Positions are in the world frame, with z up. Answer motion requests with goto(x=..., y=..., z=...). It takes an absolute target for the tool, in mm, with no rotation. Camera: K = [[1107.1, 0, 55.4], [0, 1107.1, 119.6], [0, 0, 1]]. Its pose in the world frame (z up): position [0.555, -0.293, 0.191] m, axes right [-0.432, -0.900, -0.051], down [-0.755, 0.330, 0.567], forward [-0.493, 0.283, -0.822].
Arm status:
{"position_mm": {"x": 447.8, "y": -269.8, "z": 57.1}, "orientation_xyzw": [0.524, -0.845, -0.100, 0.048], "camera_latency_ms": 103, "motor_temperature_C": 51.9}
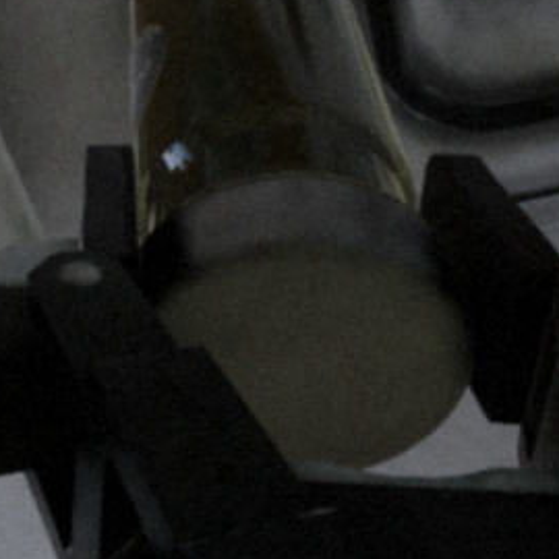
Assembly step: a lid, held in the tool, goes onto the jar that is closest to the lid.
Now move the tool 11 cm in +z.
goto(x=447.8, y=-269.8, z=167.1)
